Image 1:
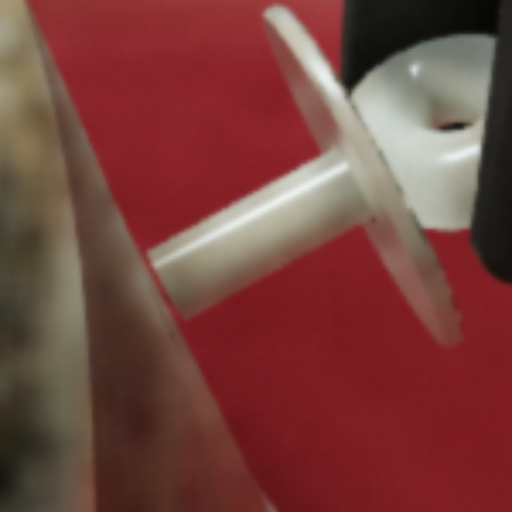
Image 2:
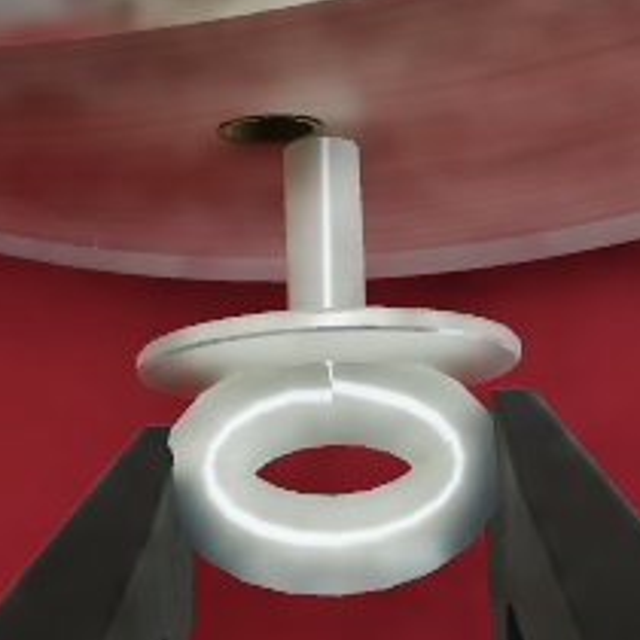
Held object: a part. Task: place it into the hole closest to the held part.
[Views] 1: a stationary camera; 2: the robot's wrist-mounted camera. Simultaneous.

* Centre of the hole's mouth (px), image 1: [151, 289]
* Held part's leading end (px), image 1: [166, 286]
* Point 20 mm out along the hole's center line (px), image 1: [415, 169]
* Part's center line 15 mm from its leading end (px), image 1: [350, 184]
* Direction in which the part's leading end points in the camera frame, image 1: [-0.87, 0.48, -0.02]
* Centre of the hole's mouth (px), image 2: [270, 132]
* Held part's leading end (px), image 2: [320, 149]
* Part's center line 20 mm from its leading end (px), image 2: [331, 419]
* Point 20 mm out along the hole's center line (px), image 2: [281, 409]
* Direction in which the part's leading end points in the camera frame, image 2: [-0.05, -0.92, 0.40]
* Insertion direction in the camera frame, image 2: [-0.06, -0.95, 0.31]
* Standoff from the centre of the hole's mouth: 1.0 mm
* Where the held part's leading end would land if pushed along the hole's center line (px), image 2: [320, 137]
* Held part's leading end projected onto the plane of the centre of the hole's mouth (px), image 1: [153, 291]
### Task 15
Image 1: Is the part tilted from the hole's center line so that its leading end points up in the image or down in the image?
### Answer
Down
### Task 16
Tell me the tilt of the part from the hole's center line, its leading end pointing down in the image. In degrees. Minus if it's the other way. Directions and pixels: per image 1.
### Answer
4
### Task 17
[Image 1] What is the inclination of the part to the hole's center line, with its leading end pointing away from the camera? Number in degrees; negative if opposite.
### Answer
3
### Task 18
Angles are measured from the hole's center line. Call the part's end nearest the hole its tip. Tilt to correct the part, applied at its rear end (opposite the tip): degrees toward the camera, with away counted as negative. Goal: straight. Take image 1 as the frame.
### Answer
-3°
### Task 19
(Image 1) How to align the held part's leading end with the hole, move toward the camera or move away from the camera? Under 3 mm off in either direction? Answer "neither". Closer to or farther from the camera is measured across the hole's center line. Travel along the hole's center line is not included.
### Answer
Toward
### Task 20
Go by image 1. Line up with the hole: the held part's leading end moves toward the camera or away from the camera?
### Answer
Toward
